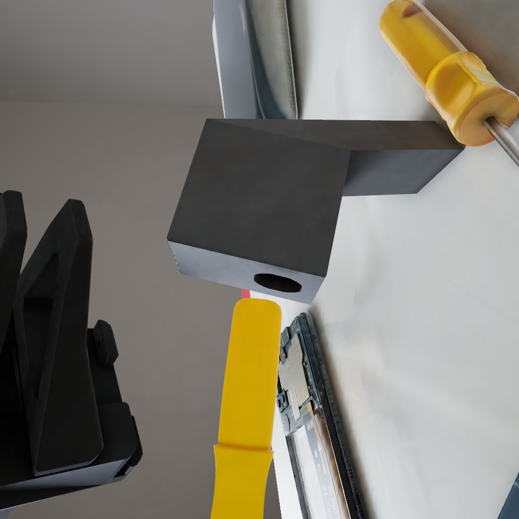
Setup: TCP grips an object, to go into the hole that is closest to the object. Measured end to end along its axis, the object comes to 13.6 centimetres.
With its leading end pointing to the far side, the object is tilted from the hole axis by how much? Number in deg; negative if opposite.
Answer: -1
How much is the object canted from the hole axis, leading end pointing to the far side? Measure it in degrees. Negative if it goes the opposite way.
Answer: -1
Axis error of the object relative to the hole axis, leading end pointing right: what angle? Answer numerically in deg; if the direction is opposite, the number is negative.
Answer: -8
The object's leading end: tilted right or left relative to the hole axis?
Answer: left
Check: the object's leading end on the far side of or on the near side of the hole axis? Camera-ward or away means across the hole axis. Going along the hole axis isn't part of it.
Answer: near side
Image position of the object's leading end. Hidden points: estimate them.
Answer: [258, 301]
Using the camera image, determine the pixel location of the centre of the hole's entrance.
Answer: [277, 283]
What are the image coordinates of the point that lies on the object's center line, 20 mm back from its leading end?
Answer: [249, 393]
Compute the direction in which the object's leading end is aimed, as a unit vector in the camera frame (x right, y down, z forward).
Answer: [0.10, -0.94, 0.32]
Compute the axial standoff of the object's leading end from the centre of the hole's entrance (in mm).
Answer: 7.6 mm
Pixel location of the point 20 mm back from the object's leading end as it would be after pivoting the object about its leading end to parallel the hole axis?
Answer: [237, 390]
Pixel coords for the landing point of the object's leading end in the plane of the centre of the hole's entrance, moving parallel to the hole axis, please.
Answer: [266, 270]
